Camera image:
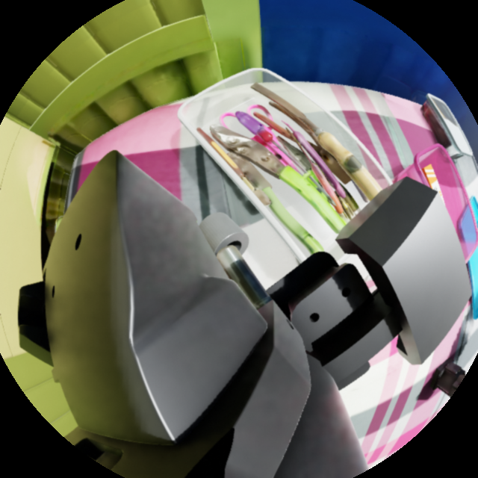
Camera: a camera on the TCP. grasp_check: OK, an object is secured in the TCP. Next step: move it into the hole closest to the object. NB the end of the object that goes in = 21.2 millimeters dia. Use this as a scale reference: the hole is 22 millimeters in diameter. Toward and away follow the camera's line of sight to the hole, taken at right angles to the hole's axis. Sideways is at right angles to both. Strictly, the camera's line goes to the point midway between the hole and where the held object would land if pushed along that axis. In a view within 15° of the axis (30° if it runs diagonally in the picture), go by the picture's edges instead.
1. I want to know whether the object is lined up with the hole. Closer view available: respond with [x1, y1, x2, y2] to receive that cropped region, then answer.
[180, 210, 300, 330]
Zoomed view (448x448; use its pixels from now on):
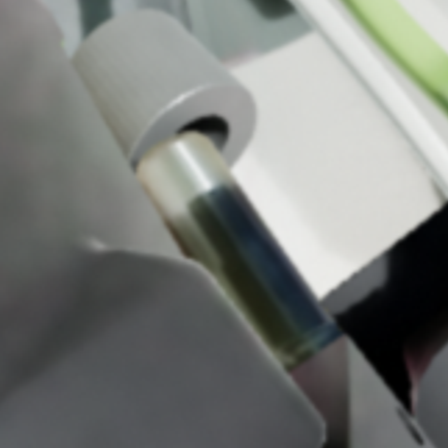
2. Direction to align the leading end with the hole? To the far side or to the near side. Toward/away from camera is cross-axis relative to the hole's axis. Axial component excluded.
Far side
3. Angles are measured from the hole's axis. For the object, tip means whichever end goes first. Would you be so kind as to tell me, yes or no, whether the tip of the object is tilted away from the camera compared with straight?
No
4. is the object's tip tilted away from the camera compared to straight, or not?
no
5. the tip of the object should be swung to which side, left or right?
left
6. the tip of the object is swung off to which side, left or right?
right
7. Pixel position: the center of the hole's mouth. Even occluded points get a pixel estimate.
(195, 148)
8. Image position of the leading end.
(171, 157)
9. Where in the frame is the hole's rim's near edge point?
(179, 129)
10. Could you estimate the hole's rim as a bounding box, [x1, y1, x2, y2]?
[159, 115, 229, 180]
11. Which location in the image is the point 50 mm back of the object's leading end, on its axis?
(277, 325)
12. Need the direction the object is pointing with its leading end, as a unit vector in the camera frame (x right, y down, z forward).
[-0.50, -0.71, 0.50]
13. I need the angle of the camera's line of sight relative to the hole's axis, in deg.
56°
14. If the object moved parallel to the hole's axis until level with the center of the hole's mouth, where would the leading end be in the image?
(165, 150)
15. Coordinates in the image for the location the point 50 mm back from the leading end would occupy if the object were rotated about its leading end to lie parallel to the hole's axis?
(296, 304)
